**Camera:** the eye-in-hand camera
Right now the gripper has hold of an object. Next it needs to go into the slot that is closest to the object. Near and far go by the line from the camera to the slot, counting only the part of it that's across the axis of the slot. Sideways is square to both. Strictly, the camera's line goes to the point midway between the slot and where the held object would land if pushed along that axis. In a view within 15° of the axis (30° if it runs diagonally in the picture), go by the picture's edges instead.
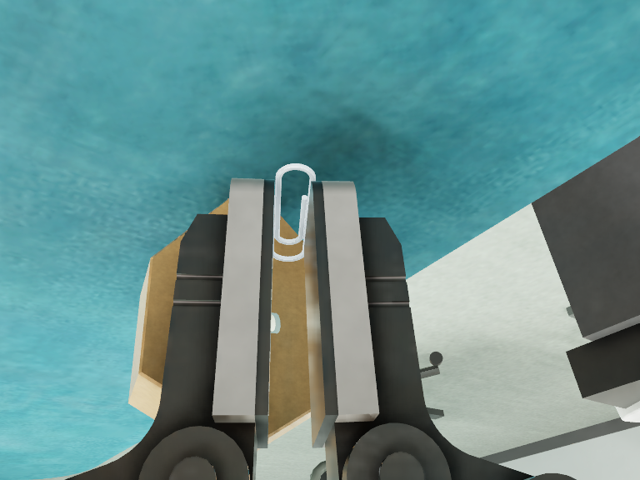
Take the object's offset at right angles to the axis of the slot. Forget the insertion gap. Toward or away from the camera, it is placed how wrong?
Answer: Too far away from the camera

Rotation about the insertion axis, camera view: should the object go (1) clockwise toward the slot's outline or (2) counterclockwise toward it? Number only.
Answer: 2

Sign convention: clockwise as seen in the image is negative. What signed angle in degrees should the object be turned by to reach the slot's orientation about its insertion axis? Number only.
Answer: 4

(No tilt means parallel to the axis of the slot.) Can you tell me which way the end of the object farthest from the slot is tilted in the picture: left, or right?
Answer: Left

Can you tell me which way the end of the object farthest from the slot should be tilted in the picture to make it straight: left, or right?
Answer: Right

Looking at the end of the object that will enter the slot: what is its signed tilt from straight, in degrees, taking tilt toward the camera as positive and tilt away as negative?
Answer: -9°

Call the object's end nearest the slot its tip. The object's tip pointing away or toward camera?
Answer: away
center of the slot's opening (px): (253, 321)
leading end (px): (287, 260)
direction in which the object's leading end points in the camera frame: [-0.08, 0.56, 0.83]
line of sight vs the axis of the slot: 30°
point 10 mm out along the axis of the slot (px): (266, 300)
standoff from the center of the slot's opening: 24 mm
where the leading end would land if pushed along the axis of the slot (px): (253, 313)
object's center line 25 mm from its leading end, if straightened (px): (338, 180)
